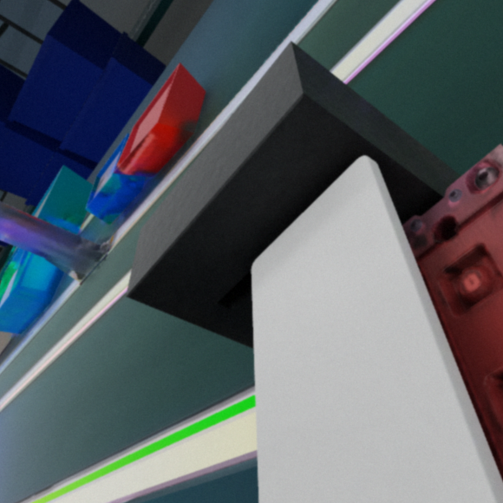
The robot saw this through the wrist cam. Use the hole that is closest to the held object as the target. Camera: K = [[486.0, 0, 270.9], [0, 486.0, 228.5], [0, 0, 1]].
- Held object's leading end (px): [308, 215]
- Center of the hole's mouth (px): [270, 264]
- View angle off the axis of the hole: 46 deg
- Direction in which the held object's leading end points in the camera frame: [-0.05, -0.66, 0.75]
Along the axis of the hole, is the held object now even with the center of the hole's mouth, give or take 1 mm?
No
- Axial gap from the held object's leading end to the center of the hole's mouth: 7.9 mm
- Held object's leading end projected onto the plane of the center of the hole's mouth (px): [305, 200]
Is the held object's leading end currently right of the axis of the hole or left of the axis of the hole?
Right
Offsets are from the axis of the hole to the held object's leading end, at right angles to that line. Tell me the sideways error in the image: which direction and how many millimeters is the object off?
Right, 15.0 mm
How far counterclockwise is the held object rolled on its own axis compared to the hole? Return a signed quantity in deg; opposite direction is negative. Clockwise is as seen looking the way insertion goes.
1
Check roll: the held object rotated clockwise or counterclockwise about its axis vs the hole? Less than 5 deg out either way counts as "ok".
ok
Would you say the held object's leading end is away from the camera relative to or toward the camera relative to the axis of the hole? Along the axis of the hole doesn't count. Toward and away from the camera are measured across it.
Toward
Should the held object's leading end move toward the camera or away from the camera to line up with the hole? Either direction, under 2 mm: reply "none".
Away
